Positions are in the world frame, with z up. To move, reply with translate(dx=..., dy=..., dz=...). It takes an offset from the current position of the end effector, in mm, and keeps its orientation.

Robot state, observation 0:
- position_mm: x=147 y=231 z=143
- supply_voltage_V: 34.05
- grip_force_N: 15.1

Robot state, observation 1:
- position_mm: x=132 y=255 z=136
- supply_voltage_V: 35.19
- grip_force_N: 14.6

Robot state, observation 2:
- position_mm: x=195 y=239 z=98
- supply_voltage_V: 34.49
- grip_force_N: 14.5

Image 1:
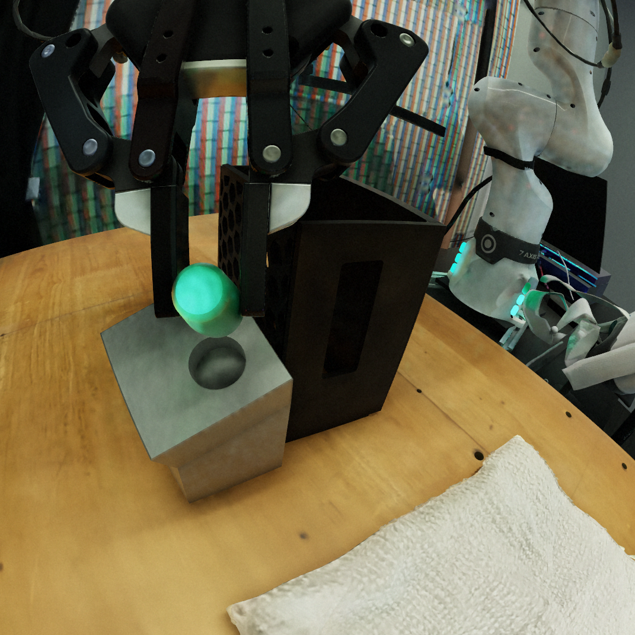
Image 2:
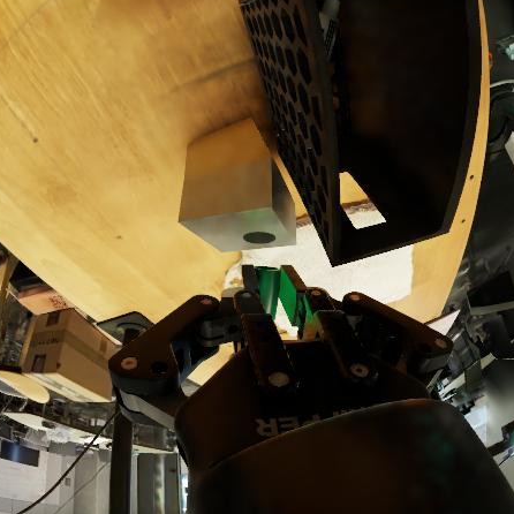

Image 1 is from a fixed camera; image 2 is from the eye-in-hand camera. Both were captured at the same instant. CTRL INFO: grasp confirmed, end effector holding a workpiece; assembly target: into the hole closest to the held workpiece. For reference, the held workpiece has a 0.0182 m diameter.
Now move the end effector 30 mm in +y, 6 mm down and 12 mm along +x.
translate(dx=12, dy=30, dz=-6)
